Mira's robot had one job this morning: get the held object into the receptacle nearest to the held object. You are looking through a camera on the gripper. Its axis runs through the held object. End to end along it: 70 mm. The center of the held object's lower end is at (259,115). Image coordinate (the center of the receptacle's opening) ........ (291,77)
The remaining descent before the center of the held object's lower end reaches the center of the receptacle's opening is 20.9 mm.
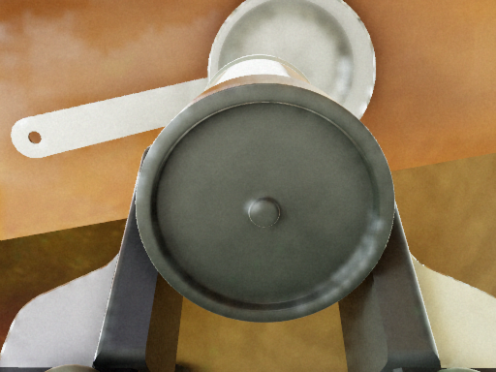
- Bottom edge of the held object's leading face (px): (258,171)
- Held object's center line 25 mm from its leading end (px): (260,135)
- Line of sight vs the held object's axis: 10°
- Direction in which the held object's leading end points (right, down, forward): [0.02, -0.34, 0.94]
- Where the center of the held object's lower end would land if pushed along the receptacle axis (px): (257,104)
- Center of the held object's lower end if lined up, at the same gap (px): (298,83)
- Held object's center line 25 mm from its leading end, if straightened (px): (261,134)
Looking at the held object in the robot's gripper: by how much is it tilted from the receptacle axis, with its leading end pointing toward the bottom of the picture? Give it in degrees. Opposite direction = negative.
0
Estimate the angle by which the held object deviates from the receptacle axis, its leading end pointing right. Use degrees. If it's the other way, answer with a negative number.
1
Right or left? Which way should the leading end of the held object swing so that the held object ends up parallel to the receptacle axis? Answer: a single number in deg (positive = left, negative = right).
1
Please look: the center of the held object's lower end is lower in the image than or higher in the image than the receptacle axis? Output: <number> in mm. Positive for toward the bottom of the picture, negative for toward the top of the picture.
9
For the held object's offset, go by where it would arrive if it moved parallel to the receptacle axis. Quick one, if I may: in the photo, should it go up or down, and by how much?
Up, 9 mm
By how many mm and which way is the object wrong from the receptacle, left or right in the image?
11 mm left
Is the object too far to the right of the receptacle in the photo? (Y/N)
N
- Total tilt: 1°
